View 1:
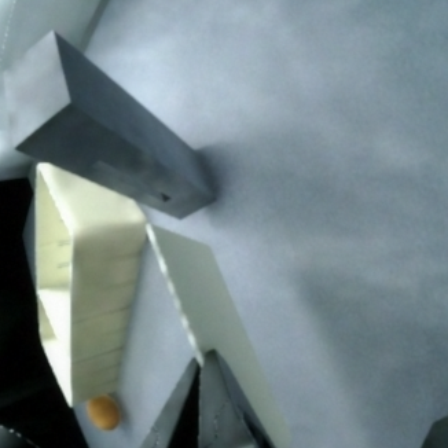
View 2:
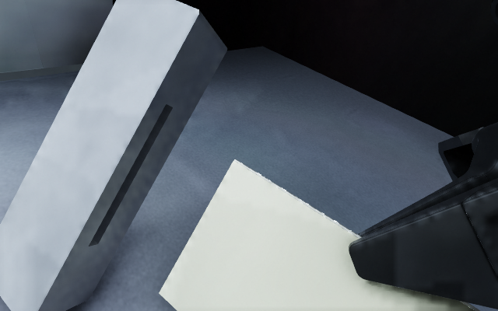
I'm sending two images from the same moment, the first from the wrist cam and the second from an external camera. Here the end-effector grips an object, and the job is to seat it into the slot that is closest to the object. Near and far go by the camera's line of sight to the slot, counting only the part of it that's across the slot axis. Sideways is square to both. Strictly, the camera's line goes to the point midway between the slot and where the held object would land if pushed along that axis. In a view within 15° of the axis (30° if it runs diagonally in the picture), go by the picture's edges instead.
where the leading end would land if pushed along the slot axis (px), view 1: [158, 176]
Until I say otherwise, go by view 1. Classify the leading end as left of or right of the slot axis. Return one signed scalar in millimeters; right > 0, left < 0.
+11
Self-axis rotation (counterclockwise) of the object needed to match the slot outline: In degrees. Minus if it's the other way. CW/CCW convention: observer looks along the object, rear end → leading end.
0
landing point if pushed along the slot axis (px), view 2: [143, 185]
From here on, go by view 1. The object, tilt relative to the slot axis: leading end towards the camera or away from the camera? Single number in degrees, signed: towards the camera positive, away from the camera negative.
0
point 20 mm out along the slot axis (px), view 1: [150, 219]
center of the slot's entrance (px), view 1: [136, 184]
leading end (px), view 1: [182, 236]
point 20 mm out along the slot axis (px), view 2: [163, 202]
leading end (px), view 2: [196, 226]
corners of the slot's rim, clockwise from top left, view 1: [90, 166], [99, 160], [171, 198], [164, 202]
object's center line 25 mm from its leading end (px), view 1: [202, 286]
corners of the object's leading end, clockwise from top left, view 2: [234, 159], [235, 159], [161, 290], [158, 292]
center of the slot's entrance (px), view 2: [130, 176]
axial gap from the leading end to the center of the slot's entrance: 34 mm
